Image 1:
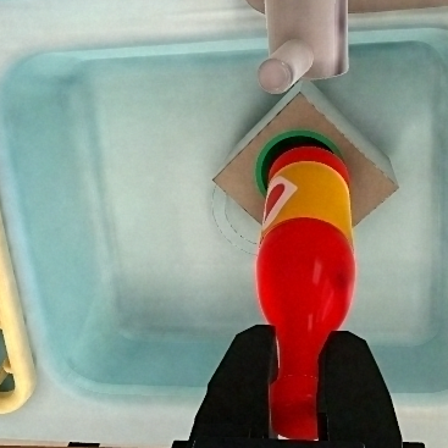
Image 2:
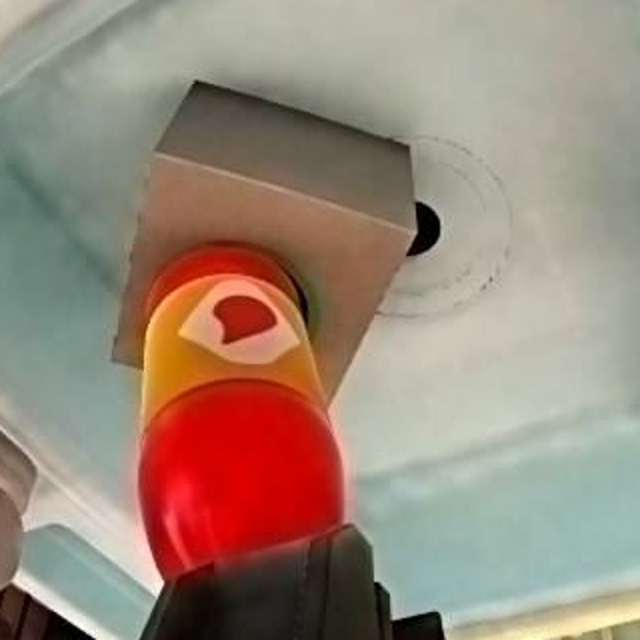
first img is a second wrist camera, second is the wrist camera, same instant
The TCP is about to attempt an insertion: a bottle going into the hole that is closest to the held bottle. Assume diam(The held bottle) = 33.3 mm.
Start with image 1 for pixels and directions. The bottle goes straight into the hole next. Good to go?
Not yet. Swing the bottle's back end 3 deg to the left and 14 deg nearer to the camera, pivoting on its leading end. Shift the bottle 3.6 mm to the left. Then guide it straight in.

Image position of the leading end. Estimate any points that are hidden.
(308, 178)

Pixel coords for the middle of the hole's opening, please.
(300, 174)

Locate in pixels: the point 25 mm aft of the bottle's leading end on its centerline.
(307, 215)

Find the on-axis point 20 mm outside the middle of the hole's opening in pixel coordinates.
(297, 190)

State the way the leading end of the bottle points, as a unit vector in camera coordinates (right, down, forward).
[0.10, -0.52, 0.85]

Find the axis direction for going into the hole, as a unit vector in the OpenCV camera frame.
[0.13, -0.29, 0.95]

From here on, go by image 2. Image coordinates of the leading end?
(222, 313)

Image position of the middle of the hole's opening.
(232, 312)

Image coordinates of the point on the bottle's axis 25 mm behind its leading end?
(229, 378)

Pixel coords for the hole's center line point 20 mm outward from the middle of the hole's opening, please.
(219, 371)

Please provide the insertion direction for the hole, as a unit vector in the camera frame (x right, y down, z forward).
[0.05, -0.78, 0.62]

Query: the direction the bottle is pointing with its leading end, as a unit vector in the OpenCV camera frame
[-0.16, -0.69, 0.70]

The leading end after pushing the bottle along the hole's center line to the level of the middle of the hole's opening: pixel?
(226, 300)

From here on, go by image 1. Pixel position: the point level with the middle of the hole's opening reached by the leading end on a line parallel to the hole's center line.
(308, 174)
